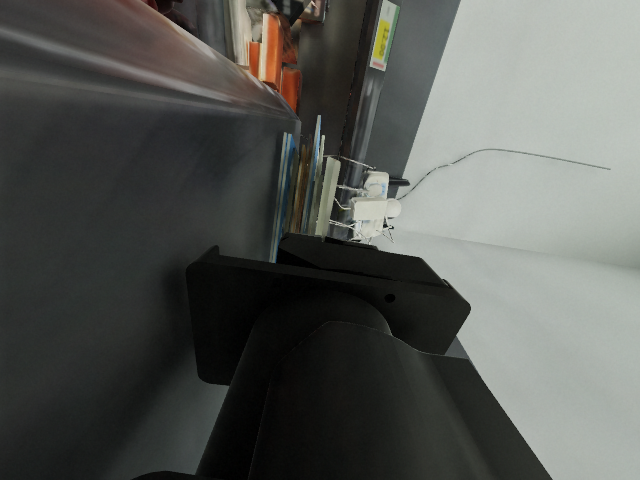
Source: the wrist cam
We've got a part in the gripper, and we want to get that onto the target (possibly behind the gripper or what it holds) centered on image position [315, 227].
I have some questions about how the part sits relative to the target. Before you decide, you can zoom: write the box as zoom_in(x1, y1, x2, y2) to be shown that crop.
zoom_in(130, 90, 480, 440)
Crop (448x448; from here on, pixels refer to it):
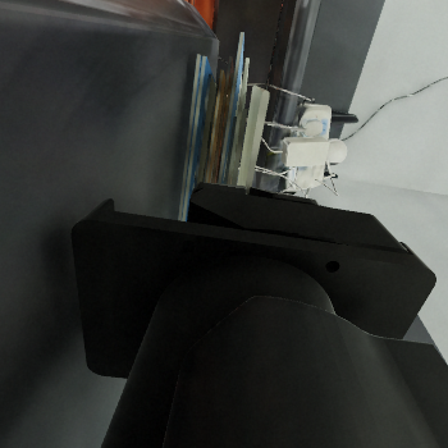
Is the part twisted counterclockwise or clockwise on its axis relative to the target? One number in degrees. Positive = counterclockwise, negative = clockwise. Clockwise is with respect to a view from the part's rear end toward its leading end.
17
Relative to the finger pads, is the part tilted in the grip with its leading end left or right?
Left
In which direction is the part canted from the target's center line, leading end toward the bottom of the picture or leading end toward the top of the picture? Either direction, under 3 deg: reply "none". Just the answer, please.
none
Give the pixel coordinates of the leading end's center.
(243, 160)
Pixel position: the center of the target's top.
(237, 176)
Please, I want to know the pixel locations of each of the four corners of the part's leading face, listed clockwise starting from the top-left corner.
(253, 85), (262, 90), (228, 285), (236, 186)
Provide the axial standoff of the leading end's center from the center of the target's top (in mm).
3.8 mm
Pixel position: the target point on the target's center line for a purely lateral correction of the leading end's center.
(241, 177)
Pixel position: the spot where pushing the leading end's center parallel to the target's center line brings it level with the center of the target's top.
(239, 159)
